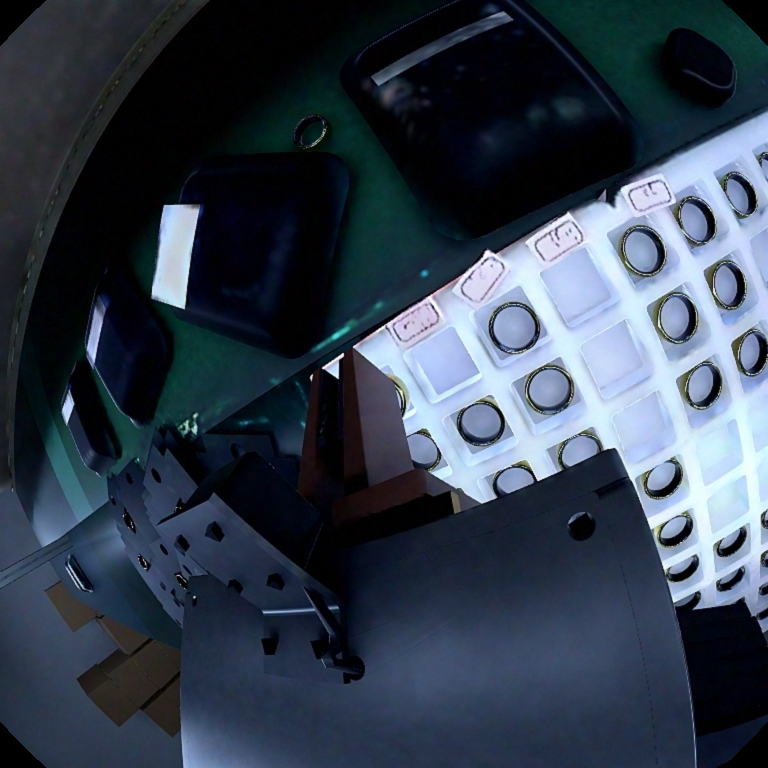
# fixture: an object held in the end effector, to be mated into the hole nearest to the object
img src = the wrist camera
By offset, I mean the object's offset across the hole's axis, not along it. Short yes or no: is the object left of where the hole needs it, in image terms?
No
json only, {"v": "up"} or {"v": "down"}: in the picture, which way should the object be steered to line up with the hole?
{"v": "down"}
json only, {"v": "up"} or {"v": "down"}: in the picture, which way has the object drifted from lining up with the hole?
{"v": "up"}
